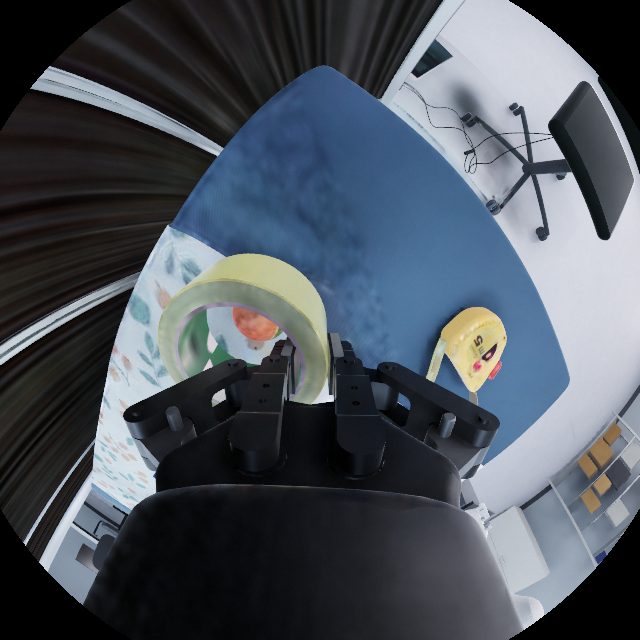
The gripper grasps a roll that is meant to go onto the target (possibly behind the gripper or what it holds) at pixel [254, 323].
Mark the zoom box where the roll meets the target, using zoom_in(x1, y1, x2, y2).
zoom_in(160, 200, 360, 400)
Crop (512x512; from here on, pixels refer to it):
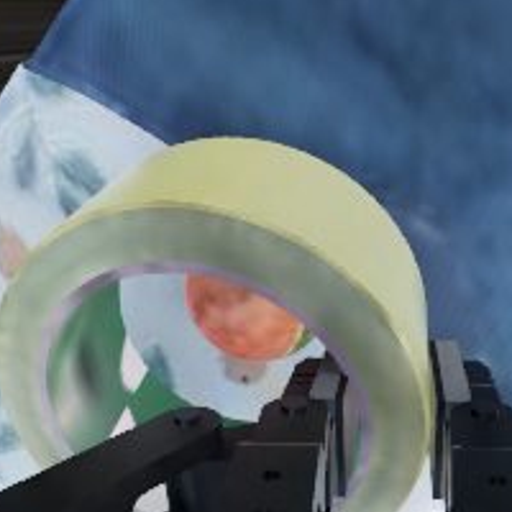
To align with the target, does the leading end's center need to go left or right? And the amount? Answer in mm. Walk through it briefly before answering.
Leading end at (241, 317), target at (241, 315)
Gap along the axis ≈ 8.0 mm
Pushed straight on, it lands at (247, 307)
Its miss has a component of 7.1 px right
Scale that way ≈ 3.27 px/mm
Offset = 7.1 / 3.27 = 2.2 mm
Answer: left, 2.2 mm
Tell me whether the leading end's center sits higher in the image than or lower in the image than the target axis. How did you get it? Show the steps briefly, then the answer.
Leading end at (241, 317), target at (241, 315)
Gap along the axis ≈ 8.0 mm
Pushed straight on, it lands at (247, 307)
Its miss has a component of 8.9 px toward the top of the picture
Scale that way ≈ 3.17 px/mm
Offset = 8.9 / 3.17 = 2.8 mm
Answer: higher
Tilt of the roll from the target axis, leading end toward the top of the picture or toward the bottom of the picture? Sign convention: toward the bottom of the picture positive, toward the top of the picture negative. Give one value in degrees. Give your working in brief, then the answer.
Leading end at (241, 317)
30 mm back along its center line: (214, 379)
If it were straight, that would be at (212, 367)
The difference has a component of 12.6 px toward the bottom of the picture
At about 3.69 px/mm, that's 12.6 / 3.69 = 3.4 mm
Its tail end leans asin(3.4 / 30) = 7° that way, so its leading end points toward the top of the picture
Answer: -7
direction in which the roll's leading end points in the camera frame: [0.00, -0.48, 0.88]
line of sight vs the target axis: 27 deg
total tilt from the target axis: 7 deg
